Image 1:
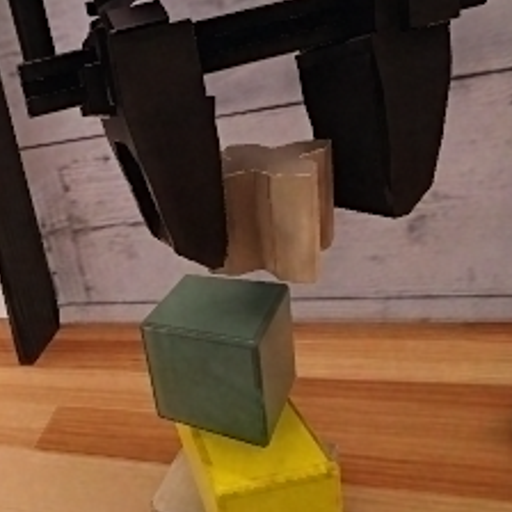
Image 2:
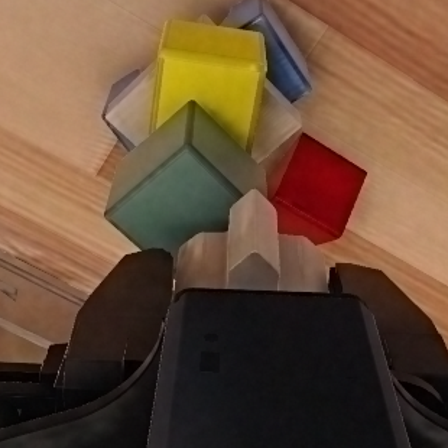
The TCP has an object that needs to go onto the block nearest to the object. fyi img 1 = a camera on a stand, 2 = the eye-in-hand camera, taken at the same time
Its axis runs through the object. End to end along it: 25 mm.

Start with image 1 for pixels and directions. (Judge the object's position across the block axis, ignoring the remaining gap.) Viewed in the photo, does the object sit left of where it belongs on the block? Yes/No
No

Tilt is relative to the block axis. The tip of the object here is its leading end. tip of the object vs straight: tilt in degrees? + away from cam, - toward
+2°

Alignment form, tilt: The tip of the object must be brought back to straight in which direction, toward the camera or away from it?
The tip must be brought back 2° toward the camera.

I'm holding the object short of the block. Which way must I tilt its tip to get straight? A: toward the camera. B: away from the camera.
A

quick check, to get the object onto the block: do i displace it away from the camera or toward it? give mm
toward the camera, 4.6 mm
